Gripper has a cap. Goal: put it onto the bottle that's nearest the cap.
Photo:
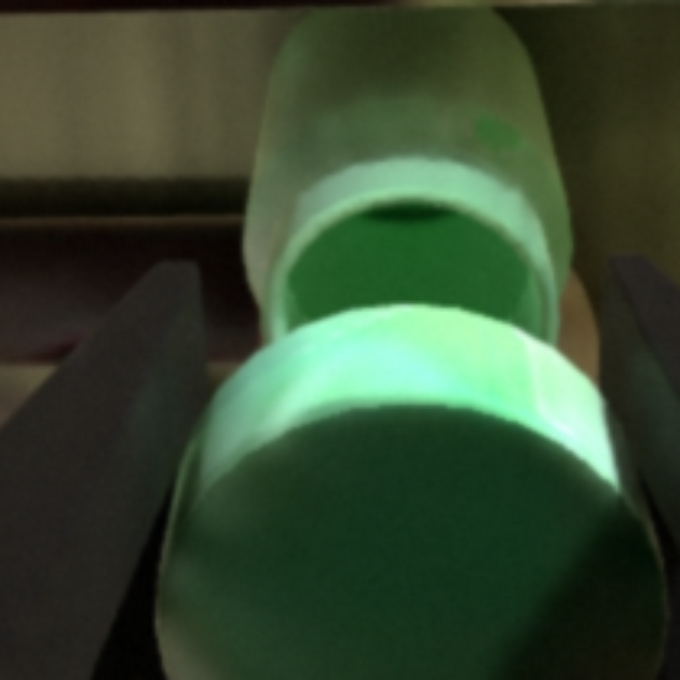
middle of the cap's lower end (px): (406, 506)
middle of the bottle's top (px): (409, 326)
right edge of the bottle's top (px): (561, 323)
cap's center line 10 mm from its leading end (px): (411, 616)
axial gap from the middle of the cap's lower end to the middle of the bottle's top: 30 mm
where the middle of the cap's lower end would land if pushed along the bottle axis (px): (401, 271)
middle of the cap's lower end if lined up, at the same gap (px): (416, 573)
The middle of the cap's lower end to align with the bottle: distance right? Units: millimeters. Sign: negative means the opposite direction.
1
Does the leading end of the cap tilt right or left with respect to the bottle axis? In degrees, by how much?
left, 1°
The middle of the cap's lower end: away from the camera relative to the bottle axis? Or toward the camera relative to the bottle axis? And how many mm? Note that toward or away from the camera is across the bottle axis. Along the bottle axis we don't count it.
toward, 5 mm
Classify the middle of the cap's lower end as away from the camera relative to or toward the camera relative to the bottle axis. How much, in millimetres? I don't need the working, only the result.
toward, 5 mm
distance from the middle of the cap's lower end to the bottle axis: 5 mm
